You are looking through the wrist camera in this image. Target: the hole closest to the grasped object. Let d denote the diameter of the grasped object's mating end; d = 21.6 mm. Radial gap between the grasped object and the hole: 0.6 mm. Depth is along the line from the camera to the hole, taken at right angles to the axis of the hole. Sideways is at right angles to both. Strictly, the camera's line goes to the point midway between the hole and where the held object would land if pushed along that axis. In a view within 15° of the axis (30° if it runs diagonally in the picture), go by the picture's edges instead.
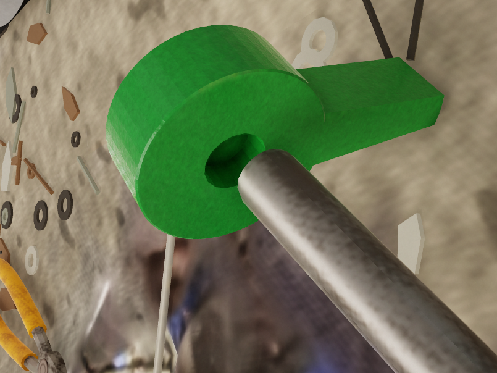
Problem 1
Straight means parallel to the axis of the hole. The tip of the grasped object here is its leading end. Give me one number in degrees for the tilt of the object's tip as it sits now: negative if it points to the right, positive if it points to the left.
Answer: +4.9°
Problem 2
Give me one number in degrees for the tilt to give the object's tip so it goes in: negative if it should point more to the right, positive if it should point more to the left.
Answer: -4.9°
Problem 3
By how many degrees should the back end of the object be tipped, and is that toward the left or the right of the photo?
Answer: 4.9°, toward the left.
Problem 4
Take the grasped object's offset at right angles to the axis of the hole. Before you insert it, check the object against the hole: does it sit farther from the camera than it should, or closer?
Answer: Closer
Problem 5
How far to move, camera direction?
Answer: 2 mm away from the camera.
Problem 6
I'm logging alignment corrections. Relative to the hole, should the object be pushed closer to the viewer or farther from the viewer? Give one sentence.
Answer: It should be pushed farther from the viewer.
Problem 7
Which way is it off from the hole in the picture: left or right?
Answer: Right
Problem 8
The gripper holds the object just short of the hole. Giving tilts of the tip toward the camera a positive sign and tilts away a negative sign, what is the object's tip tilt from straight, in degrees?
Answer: +3.3°
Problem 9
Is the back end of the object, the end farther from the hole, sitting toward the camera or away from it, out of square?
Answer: Away from it
